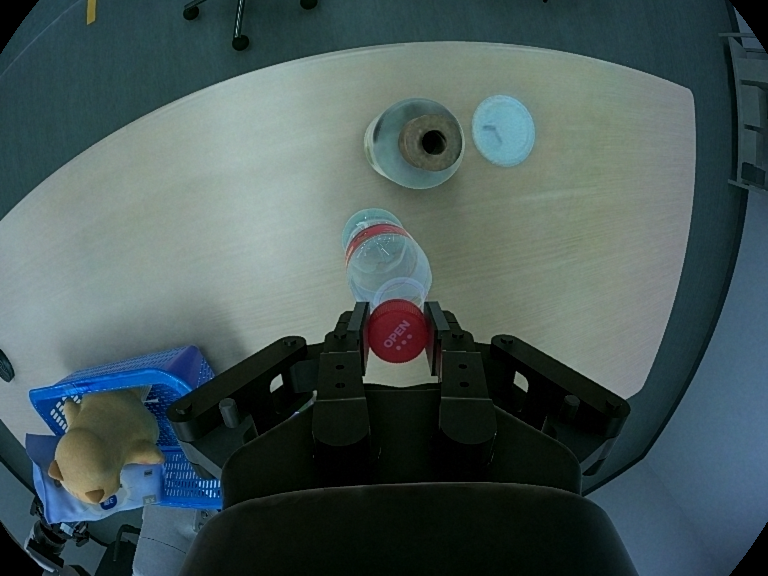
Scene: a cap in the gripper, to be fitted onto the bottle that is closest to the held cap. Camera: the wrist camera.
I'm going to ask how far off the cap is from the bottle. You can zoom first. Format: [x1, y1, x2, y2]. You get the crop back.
[310, 240, 470, 400]
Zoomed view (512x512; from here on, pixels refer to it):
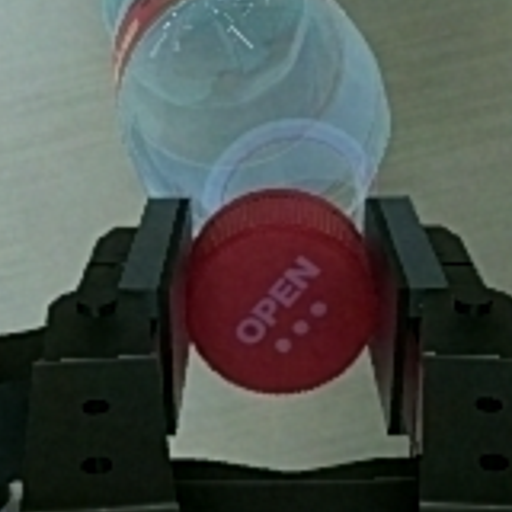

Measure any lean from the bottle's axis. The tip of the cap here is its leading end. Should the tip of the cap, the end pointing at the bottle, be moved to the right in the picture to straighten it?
No

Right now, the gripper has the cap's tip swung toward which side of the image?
Right

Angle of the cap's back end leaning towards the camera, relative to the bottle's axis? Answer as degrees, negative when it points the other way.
11.6

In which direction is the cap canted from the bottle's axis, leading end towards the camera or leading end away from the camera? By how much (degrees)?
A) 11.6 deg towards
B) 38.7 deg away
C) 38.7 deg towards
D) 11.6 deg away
D

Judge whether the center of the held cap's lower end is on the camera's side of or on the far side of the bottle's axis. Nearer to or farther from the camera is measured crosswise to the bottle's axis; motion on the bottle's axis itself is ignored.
camera's side

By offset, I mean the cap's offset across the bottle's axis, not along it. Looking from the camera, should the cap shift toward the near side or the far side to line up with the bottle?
Far side

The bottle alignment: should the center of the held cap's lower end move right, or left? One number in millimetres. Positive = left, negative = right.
-6

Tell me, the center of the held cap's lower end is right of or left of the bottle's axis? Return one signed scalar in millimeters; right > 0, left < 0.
-6

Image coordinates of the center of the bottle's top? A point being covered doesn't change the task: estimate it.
(291, 203)

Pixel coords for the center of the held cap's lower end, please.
(278, 274)

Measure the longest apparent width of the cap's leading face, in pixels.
182

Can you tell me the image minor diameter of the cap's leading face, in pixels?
166

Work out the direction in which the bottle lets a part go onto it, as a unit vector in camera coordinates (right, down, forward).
[-0.15, -0.43, 0.89]

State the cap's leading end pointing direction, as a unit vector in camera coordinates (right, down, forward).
[0.02, -0.29, 0.96]

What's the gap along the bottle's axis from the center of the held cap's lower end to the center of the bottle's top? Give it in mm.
23 mm

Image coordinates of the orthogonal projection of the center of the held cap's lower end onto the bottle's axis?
(320, 270)

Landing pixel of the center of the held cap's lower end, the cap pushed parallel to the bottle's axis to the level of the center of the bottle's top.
(254, 206)
